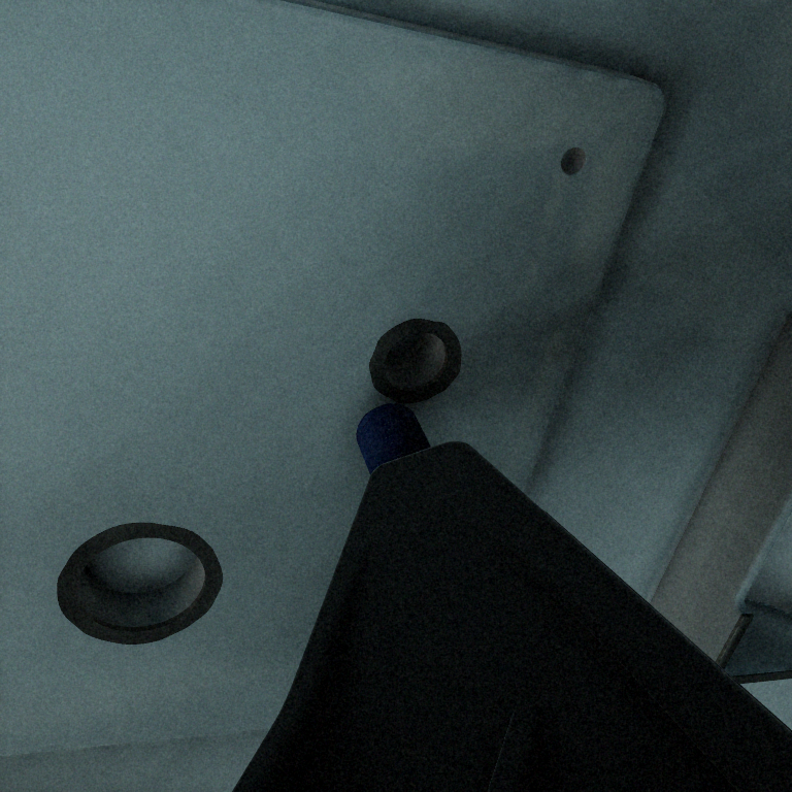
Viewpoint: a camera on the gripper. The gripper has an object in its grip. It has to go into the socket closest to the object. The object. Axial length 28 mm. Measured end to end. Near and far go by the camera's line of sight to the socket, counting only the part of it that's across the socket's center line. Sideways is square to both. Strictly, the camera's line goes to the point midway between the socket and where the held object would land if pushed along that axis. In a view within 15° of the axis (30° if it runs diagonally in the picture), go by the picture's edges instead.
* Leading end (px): (385, 428)
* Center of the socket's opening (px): (416, 362)
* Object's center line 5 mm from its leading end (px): (395, 450)
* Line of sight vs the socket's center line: 34.5°
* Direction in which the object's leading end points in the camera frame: [-0.25, -0.52, 0.82]
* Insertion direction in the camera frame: [-0.30, -0.50, 0.81]
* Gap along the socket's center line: 0.005 m
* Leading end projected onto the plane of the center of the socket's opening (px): (374, 407)
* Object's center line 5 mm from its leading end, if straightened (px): (397, 449)

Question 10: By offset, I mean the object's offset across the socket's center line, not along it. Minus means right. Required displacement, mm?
-8 mm

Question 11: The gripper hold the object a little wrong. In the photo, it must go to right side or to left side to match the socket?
Right side

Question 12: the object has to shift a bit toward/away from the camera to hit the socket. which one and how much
toward, 3 mm

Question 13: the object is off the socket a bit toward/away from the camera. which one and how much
away, 3 mm

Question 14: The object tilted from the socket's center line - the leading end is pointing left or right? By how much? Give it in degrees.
Right, 2.9°

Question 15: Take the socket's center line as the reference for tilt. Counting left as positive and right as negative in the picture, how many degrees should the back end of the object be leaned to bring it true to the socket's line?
-2.9°
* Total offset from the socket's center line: 0.008 m
